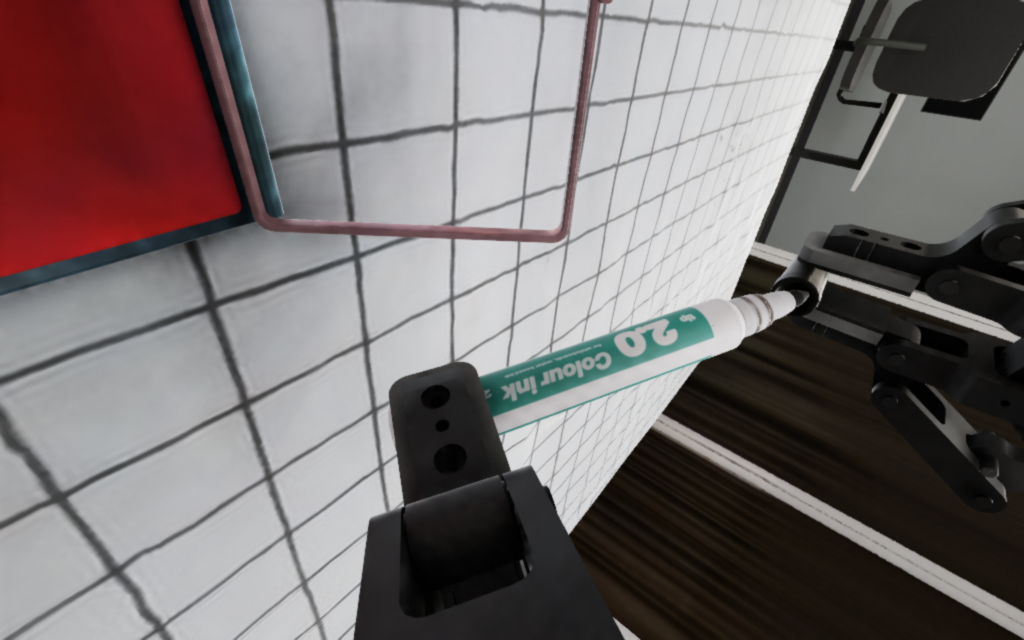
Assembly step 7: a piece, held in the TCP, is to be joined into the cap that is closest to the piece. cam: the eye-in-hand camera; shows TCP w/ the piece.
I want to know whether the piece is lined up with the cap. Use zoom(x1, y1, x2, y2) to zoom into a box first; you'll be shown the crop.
zoom(700, 190, 920, 410)
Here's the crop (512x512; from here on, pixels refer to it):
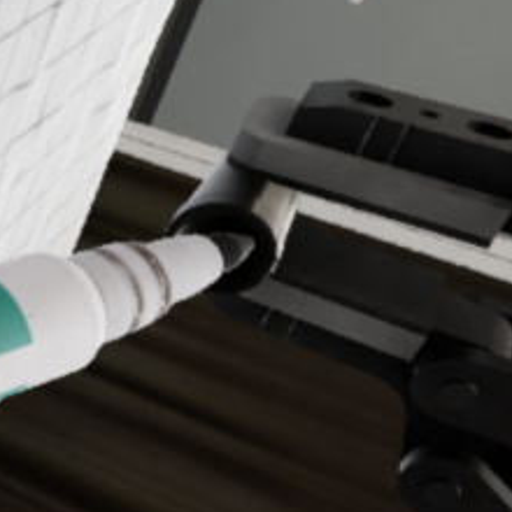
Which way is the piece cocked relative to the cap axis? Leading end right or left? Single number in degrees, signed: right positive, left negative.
30
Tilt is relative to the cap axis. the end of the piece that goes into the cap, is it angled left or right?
right
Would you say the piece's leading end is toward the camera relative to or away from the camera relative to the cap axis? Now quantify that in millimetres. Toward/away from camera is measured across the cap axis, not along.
15.2 mm toward
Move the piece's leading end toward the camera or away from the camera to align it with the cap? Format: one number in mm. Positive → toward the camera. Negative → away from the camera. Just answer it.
-15.2
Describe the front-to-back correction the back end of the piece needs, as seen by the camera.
Leaning toward the camera
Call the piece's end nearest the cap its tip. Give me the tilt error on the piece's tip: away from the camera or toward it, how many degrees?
Toward the camera, 13°
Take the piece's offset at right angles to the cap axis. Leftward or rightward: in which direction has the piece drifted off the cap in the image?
Rightward
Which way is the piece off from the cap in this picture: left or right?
right
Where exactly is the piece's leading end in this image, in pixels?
(250,241)
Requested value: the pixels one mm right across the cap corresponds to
7.1
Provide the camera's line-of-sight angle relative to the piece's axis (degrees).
47
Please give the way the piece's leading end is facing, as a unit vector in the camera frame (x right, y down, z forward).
[0.93, -0.30, 0.20]
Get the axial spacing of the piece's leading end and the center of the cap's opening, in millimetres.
24.7
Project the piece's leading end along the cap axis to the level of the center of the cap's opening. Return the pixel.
(285,176)
